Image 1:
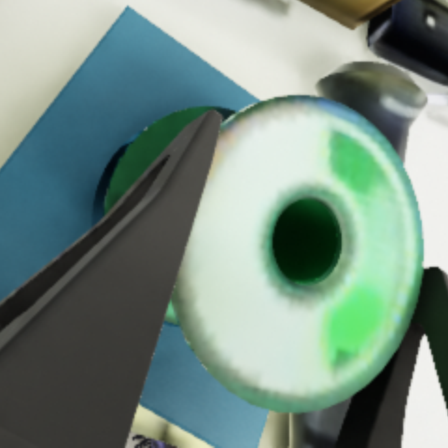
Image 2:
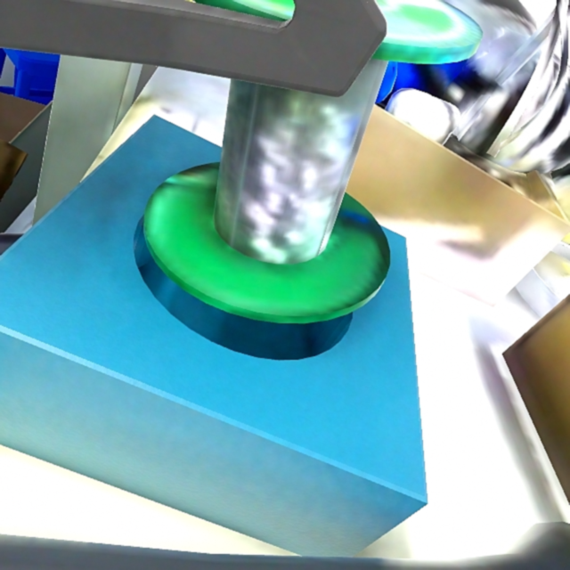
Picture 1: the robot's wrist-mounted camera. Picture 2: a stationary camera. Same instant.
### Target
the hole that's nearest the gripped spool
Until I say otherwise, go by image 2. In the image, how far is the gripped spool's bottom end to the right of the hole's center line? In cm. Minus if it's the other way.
0.06
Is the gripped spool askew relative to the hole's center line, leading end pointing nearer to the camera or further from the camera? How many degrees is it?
further, 4°
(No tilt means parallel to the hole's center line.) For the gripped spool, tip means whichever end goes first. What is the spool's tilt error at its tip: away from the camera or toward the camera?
The tip is off by 4° away from the camera.
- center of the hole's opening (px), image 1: (189, 214)
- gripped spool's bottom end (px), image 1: (207, 210)
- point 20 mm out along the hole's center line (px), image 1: (209, 209)
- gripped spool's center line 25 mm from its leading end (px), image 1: (233, 218)
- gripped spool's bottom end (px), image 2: (270, 232)
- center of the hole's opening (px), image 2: (251, 265)
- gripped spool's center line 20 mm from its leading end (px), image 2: (282, 180)
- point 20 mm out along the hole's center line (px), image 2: (273, 221)
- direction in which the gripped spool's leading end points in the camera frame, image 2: [-0.20, 0.72, 0.66]
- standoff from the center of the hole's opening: 1.60 cm
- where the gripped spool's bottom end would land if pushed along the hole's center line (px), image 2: (252, 266)
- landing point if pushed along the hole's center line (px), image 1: (191, 214)
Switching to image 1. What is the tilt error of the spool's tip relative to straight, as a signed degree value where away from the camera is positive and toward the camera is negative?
+6°
